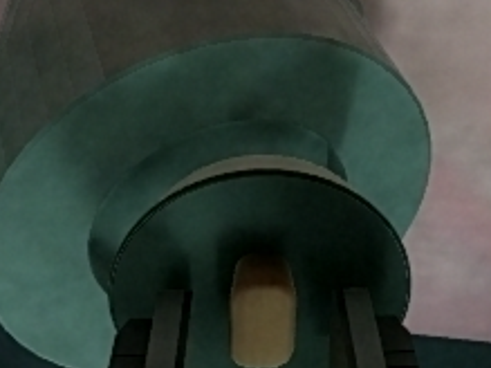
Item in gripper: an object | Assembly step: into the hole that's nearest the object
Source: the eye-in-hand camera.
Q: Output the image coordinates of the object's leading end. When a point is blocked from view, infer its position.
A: (260, 251)

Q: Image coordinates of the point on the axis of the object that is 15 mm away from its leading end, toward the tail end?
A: (261, 302)

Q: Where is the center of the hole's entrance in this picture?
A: (223, 224)

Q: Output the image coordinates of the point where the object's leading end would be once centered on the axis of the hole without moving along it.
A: (246, 281)

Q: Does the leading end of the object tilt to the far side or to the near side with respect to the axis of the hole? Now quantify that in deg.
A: 13° to the far side

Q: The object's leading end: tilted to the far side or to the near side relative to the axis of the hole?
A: Far side

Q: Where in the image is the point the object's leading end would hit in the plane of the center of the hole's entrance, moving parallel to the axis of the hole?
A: (236, 194)

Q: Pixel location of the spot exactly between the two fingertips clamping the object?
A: (262, 349)

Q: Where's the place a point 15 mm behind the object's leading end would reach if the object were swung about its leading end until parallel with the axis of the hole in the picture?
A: (283, 307)

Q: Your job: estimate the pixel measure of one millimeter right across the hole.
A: 4.5

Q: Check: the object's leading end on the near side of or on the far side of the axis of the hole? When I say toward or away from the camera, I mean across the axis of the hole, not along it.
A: Near side

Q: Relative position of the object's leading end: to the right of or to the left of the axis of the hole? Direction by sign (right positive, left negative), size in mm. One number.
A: 5.2

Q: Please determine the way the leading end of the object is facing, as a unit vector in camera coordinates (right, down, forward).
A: [-0.08, -0.43, 0.90]

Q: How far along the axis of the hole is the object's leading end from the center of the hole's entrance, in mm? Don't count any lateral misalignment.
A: 17.3 mm
